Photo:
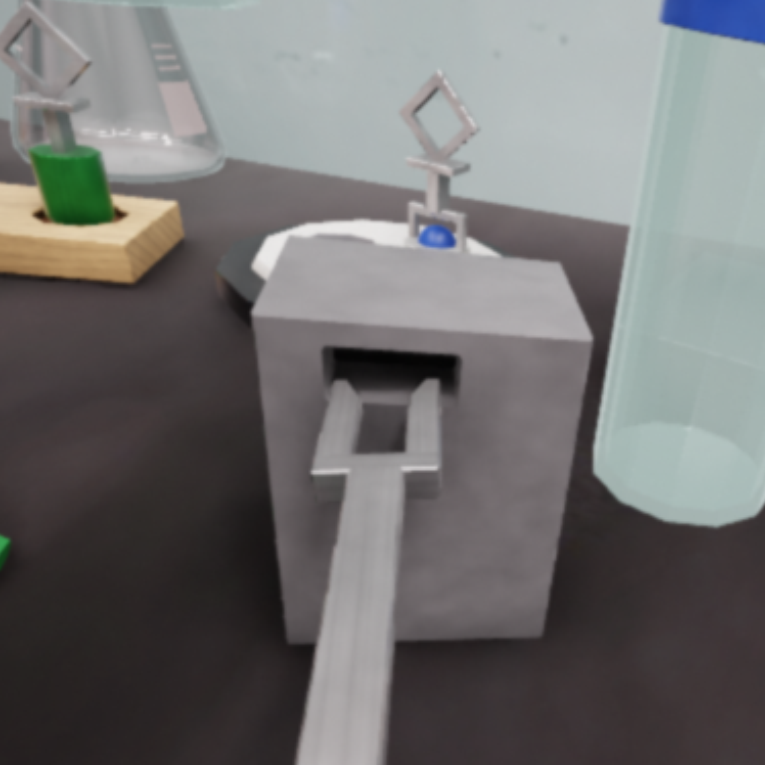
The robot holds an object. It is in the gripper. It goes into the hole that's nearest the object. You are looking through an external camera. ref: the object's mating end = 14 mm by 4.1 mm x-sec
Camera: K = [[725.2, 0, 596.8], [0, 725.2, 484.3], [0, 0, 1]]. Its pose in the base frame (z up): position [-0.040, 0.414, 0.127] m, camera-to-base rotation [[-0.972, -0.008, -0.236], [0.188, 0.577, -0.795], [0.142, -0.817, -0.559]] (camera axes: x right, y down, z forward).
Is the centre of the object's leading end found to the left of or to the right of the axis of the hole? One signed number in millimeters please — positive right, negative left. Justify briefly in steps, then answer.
Leading end at (388, 391), hole at (393, 378)
Gap along the axis ≈ 0.7 mm
Pushed straight in, it lands at (388, 389)
Its miss has a component of 3.5 px left
Scale that way ≈ 7.59 px/mm
Offset = 3.5 / 7.59 = 0.5 mm
Final answer: -0.5

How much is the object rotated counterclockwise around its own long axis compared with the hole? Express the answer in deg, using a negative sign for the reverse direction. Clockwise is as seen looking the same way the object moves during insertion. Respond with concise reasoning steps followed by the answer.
Across its leading end, its midline runs from (335, 392) to (440, 391)
Matched to the hole, that would run from (334, 388) to (440, 395)
So it's rolled about 5° counterclockwise
Final answer: 5

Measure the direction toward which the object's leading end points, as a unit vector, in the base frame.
[-0.02, -1.00, 0.00]

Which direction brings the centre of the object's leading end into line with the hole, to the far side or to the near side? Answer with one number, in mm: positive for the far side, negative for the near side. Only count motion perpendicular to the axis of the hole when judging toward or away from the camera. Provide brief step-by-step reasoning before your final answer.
Leading end at (388, 391), hole at (393, 378)
Gap along the axis ≈ 0.7 mm
Pushed straight in, it lands at (388, 389)
Its miss has a component of 11.8 px to the far side
Scale that way ≈ 6.48 px/mm
Offset = 11.8 / 6.48 = 1.8 mm
Final answer: -1.8

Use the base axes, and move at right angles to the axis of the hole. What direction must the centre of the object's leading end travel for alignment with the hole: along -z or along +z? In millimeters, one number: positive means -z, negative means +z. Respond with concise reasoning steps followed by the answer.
Move right ≈ 0.5 mm, along [-1.00, 0.00, -0.09]
Move to the far side ≈ -1.8 mm, along [0.09, 0.00, -1.00]
z: 0.5 × -0.09 + -1.8 × -1.0 = 1.8 mm
Final answer: -1.8

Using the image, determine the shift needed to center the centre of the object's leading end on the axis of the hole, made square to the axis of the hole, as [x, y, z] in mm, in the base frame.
[-0.6, 0.0, 1.8]

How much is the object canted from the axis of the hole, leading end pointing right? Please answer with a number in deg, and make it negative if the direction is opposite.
1

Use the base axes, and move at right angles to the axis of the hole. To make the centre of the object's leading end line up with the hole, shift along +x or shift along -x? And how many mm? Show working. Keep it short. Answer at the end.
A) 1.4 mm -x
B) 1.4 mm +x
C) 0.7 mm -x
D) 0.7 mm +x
Move right ≈ 0.5 mm, along [-1.00, 0.00, -0.09]
Move to the far side ≈ -1.8 mm, along [0.09, 0.00, -1.00]
x: 0.5 × -1.0 + -1.8 × 0.09 = -0.7 mm
Final answer: C

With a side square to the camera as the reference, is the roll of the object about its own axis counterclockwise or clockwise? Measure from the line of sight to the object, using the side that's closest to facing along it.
Counterclockwise

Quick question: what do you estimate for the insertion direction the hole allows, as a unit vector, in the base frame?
[0.00, -1.00, 0.00]

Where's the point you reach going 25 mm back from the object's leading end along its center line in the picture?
(375, 500)

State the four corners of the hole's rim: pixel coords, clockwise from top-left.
(321, 345), (462, 355), (458, 407), (324, 401)

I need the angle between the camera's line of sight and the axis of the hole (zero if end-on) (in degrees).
27

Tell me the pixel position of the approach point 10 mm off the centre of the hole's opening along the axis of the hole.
(390, 414)

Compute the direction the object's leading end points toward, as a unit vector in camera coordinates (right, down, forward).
[-0.17, -0.58, 0.80]

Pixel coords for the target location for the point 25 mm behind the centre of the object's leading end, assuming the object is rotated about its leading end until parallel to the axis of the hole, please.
(379, 499)

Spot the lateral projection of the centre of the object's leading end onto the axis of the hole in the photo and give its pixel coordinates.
(393, 380)
